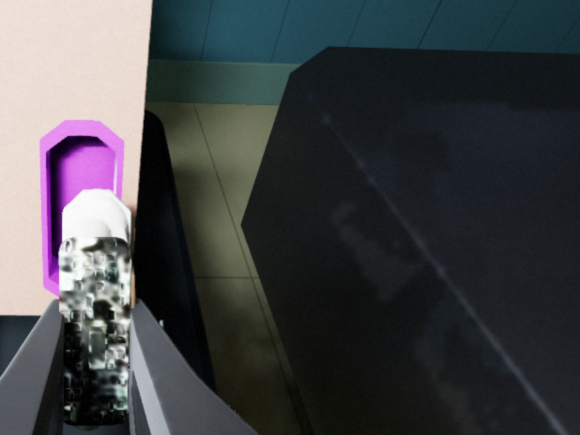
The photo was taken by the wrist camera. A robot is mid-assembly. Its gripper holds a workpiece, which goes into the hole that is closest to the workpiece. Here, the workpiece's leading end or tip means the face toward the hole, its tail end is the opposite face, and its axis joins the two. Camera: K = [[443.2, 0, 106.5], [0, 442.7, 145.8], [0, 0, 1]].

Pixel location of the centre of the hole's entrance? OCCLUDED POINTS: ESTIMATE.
[80, 219]
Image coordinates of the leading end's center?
[96, 291]
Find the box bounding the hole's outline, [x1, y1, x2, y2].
[46, 135, 117, 291]
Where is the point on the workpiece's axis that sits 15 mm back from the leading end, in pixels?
[96, 321]
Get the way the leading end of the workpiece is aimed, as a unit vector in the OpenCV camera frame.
[-0.04, -0.14, 0.99]
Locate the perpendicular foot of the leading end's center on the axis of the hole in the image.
[77, 289]
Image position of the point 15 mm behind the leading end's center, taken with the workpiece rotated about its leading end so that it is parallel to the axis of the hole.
[96, 336]
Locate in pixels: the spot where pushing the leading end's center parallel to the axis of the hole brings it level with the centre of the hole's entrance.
[95, 221]
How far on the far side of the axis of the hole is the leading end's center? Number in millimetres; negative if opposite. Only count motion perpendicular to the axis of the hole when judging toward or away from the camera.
+0.4
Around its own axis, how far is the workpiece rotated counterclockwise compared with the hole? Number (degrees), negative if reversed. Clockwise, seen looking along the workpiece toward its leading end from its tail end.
+1
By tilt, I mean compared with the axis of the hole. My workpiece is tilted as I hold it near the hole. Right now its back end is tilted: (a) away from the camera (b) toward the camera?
b
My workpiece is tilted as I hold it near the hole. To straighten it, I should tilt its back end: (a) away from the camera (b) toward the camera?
a
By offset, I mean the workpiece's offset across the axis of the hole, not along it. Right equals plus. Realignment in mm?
-4.9 mm
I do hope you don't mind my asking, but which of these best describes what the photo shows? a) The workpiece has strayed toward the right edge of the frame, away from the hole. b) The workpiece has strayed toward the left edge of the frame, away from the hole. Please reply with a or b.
a
